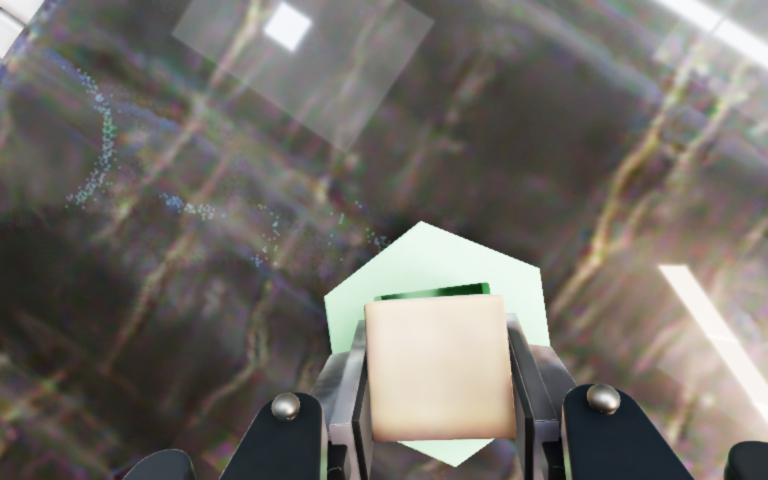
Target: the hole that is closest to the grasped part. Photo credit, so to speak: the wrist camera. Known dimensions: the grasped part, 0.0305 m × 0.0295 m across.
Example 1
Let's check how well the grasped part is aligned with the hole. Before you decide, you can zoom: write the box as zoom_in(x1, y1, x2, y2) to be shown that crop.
zoom_in(350, 250, 560, 460)
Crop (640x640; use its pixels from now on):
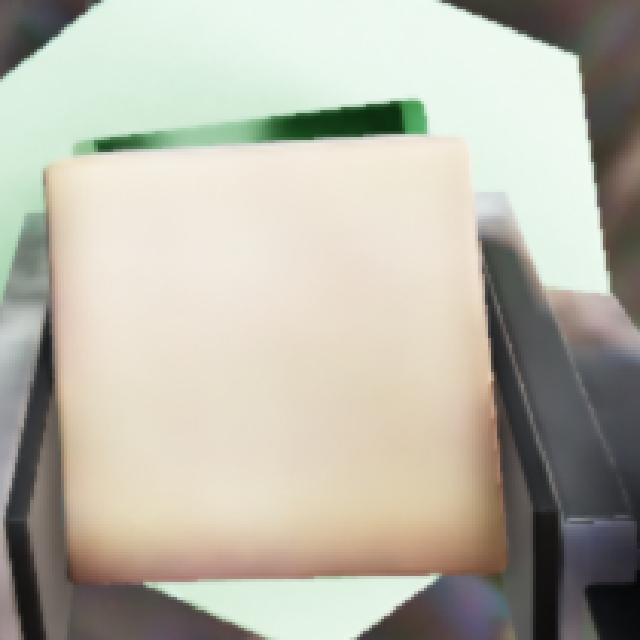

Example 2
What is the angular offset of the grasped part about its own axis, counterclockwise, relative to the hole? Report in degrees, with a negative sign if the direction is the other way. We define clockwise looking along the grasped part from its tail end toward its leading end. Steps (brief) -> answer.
Across its leading end, its midline runs from [106, 308] to [432, 293]
Matched to the hole, that would run from [107, 319] to [431, 282]
So it's rolled about 4° clockwise
Answer: -4

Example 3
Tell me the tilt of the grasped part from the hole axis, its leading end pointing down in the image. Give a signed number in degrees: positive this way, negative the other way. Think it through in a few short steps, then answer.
Leading end at [267, 301]
30 mm back along its center line: [267, 353]
If it were straight, that would be at [279, 410]
The difference has a component of 56.1 px up in the image
At about 13.71 px/mm, that's 56.1 / 13.71 = 4.1 mm
Its tail end leans asin(4.1 / 30) = 8° that way, so its leading end points down in the image
Answer: 8

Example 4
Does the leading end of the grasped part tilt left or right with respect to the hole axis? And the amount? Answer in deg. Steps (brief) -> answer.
Leading end at [267, 301]
30 mm back along its center line: [267, 353]
If it were straight, that would be at [279, 410]
The difference has a component of 12.1 px left
At about 13.92 px/mm, that's 12.1 / 13.92 = 0.9 mm
Its tail end leans asin(0.9 / 30) = 2° that way, so its leading end points right
Answer: Right, 2°

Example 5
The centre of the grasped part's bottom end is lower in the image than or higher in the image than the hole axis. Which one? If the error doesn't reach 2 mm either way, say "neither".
neither
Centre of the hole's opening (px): [268, 289]
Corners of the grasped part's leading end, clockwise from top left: [97, 152], [418, 133], [447, 457], [116, 469]
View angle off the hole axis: 15°

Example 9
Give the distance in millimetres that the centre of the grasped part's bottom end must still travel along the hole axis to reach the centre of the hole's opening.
Hard to tell when looking along the axis: probably 0 to 6 mm. A look from the side would help.
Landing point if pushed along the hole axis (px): [266, 293]
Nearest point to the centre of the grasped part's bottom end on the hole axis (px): [269, 297]
